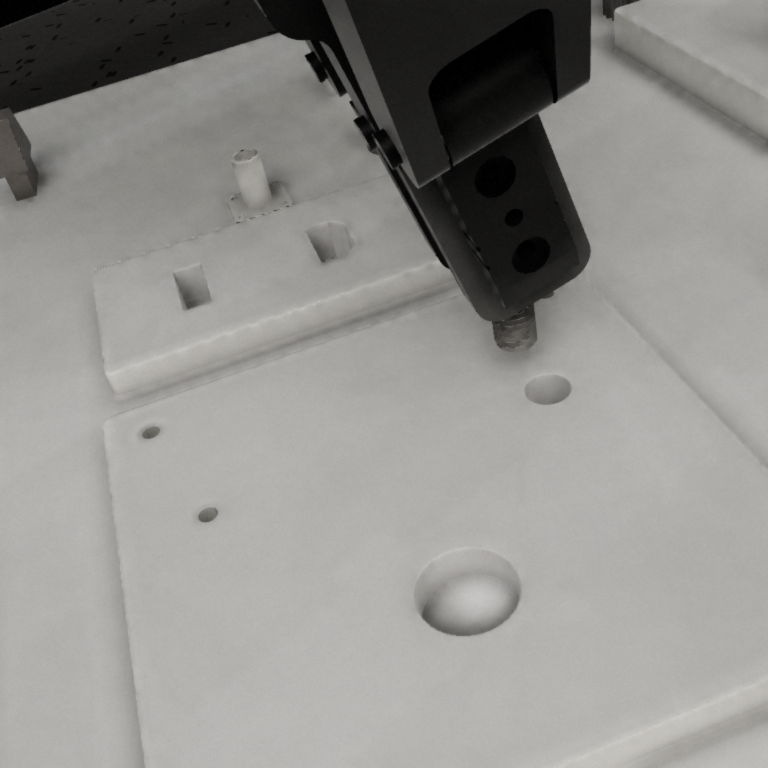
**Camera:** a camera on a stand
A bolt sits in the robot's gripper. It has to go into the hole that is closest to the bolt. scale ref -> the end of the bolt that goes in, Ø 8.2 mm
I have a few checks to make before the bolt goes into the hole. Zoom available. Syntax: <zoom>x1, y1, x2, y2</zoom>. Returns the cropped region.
<zoom>450, 280, 600, 430</zoom>
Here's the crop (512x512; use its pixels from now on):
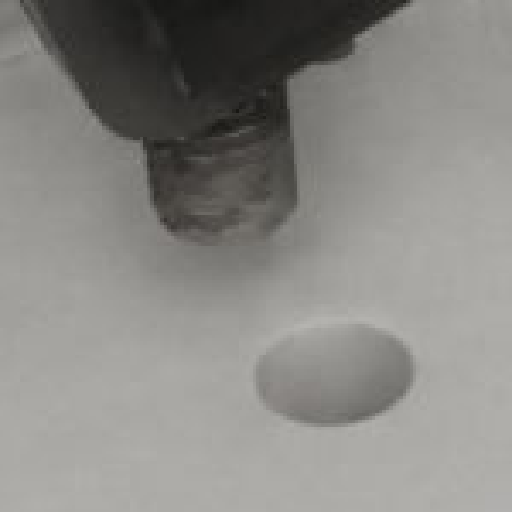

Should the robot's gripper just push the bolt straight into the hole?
No. Shift the bolt 5.0 mm right and 3.5 mm closer to the camera. Then slide it straight in.
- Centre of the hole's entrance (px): (333, 370)
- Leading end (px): (225, 200)
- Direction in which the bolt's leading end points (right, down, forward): [0.18, 0.75, 0.64]
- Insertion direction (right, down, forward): [0.19, 0.75, 0.63]
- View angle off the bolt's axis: 52°
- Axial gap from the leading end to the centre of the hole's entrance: 10.5 mm
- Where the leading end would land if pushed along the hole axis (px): (242, 341)
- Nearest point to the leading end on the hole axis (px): (318, 228)
